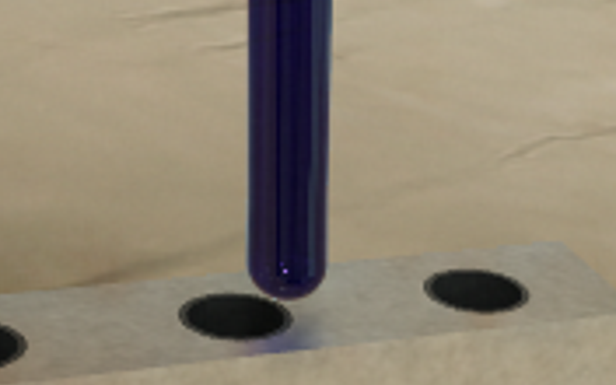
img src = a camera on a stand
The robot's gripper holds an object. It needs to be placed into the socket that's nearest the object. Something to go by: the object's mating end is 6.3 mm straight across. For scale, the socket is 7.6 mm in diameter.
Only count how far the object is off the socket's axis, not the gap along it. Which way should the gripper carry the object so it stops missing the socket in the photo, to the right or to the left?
It should carry it to the left.
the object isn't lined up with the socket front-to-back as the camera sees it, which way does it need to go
forward, toward the camera
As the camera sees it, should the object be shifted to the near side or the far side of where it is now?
the near side
